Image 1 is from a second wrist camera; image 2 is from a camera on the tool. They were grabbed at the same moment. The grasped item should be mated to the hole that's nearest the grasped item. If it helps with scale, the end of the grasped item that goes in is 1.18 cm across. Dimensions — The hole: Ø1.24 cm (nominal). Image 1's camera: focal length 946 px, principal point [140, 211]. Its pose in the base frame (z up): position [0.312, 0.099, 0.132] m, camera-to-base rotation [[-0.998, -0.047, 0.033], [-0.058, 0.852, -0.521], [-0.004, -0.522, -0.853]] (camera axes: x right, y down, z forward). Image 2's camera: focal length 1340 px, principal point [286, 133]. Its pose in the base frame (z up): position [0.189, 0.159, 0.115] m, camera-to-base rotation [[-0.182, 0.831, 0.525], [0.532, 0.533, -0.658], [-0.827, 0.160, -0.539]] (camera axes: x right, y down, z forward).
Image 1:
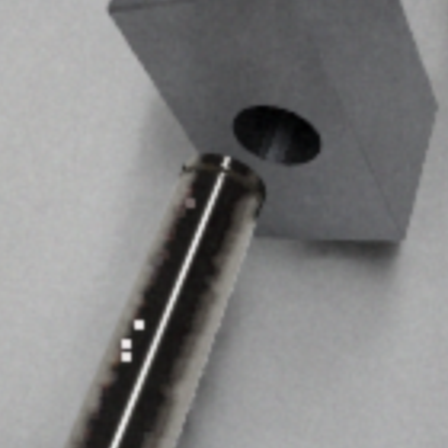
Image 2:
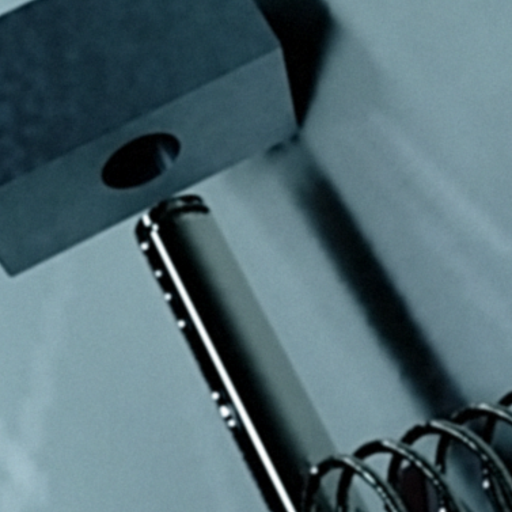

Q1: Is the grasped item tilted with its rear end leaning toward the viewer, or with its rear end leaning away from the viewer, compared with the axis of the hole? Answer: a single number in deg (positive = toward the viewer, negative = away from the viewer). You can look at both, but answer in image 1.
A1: 1
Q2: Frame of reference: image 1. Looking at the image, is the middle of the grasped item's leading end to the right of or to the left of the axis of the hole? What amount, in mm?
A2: 4.5 mm left
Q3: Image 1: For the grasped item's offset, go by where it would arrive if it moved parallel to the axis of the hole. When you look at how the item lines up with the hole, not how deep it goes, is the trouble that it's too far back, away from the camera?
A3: Yes
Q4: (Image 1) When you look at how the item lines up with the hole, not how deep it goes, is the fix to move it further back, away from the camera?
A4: No
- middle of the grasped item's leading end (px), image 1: [224, 180]
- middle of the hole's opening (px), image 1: [276, 136]
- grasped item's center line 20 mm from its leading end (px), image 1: [175, 305]
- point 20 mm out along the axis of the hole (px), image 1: [233, 258]
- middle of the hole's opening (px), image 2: [141, 161]
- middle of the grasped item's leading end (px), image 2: [169, 217]
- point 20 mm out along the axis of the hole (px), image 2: [200, 271]
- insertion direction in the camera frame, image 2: [-0.46, -0.75, 0.48]
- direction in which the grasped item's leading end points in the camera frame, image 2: [-0.44, -0.76, 0.48]
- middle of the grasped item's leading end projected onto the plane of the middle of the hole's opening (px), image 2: [148, 178]
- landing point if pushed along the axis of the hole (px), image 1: [240, 138]
